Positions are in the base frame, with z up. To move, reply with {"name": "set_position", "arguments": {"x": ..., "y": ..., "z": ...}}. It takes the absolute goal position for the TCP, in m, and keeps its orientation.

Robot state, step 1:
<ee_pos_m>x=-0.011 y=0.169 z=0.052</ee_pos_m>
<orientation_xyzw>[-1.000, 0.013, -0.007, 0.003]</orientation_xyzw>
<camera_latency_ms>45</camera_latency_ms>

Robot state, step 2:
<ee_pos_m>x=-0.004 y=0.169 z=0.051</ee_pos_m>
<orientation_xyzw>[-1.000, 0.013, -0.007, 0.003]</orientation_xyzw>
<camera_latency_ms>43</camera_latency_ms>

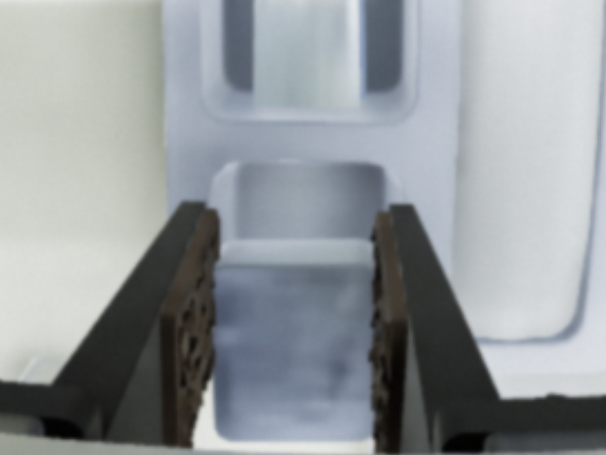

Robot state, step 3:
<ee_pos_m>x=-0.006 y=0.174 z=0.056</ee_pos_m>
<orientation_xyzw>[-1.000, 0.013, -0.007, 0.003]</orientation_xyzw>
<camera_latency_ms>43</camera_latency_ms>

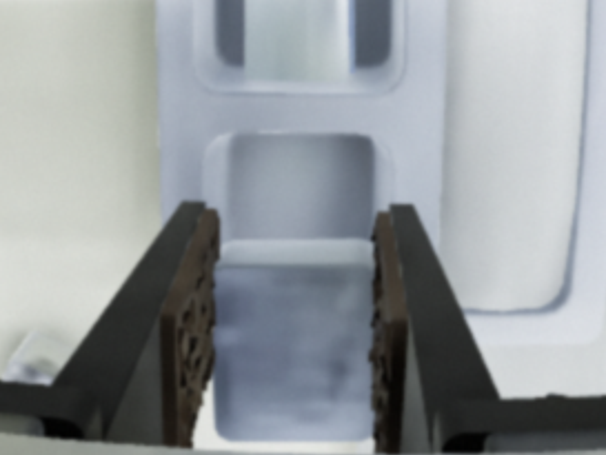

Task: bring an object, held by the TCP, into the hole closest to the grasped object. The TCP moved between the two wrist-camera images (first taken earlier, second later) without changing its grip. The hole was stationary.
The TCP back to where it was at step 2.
{"name": "set_position", "arguments": {"x": -0.004, "y": 0.169, "z": 0.051}}
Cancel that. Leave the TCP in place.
{"name": "set_position", "arguments": {"x": -0.006, "y": 0.174, "z": 0.056}}
